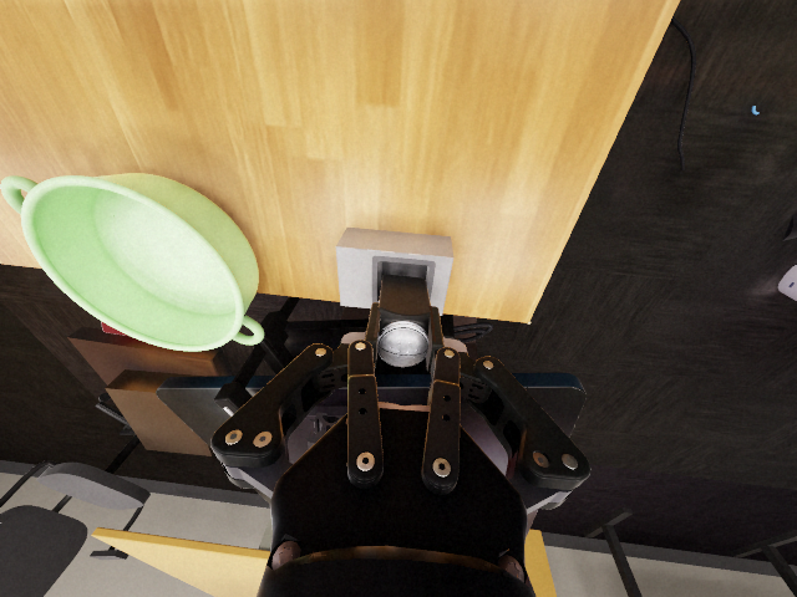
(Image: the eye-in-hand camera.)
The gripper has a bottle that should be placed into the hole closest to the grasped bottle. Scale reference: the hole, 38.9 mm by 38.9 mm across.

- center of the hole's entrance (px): (401,284)
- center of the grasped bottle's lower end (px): (401,294)
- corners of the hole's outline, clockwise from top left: (377,260), (429,265), (424,306), (376,302)
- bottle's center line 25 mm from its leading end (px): (402,311)
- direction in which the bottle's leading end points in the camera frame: [0.00, -0.49, 0.87]
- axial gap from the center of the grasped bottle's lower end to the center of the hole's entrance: 3.5 mm
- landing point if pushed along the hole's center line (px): (402,292)
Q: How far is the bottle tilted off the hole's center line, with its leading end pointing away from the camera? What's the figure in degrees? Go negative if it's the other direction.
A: +8.2
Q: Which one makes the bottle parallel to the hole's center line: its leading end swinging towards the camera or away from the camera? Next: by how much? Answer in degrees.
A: 8.2° towards
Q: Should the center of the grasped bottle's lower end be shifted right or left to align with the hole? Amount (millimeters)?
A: 0.9 mm left
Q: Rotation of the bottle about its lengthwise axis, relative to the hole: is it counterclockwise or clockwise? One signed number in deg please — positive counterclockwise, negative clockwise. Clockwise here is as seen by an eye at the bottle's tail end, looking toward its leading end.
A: -3.0
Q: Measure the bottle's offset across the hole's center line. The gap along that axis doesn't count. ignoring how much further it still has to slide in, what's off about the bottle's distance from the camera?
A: it's too far
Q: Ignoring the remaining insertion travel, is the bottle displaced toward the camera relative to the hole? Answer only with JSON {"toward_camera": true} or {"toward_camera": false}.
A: {"toward_camera": false}
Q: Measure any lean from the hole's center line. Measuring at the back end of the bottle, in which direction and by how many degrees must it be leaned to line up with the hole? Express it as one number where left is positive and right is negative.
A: +4.4°
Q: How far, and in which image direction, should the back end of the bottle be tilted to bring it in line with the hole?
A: 4.4° to the left
